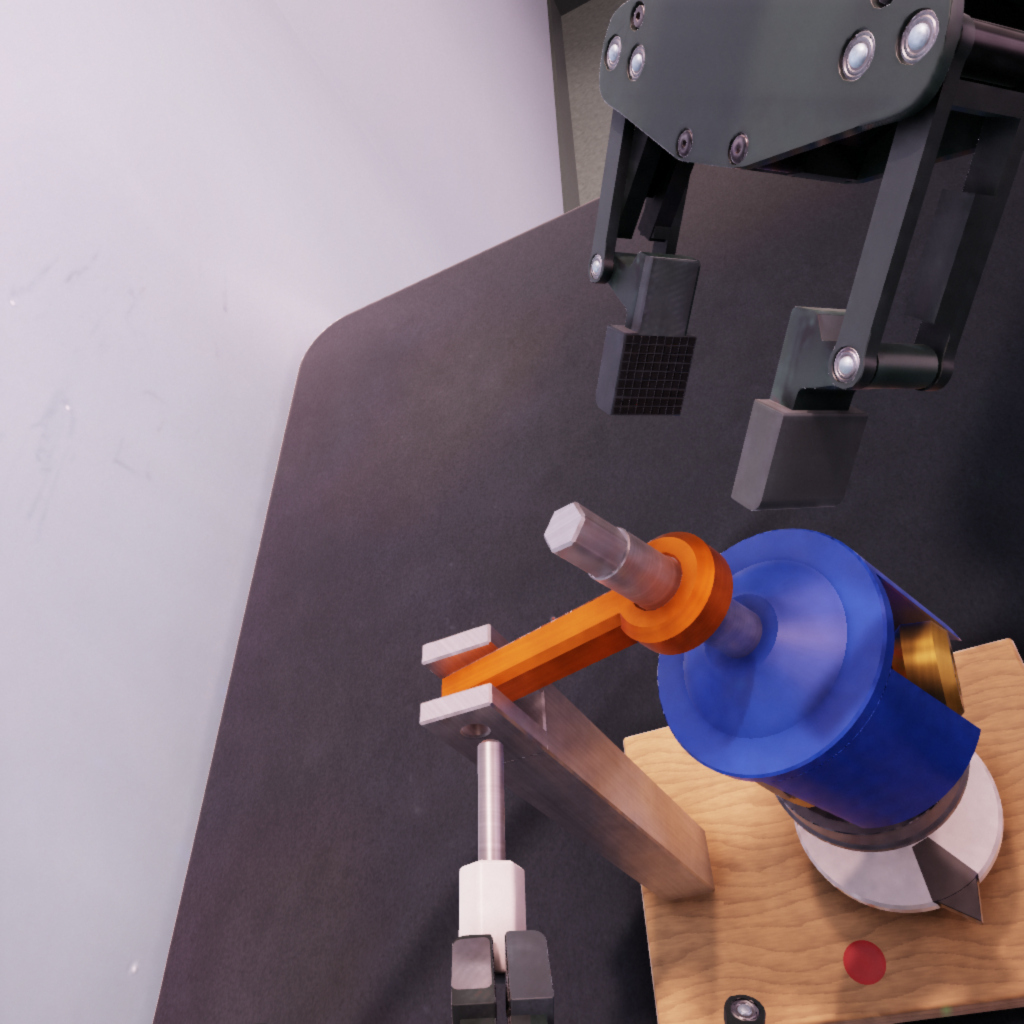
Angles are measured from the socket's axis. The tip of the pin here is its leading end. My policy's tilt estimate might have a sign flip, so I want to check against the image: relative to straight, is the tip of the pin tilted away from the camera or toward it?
The tip is tilted toward the camera.

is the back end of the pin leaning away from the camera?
yes

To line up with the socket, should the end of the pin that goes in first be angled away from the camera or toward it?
away

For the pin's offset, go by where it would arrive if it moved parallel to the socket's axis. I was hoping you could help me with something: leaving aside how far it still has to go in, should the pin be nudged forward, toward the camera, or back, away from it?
back

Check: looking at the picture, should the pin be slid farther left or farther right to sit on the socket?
Farther left
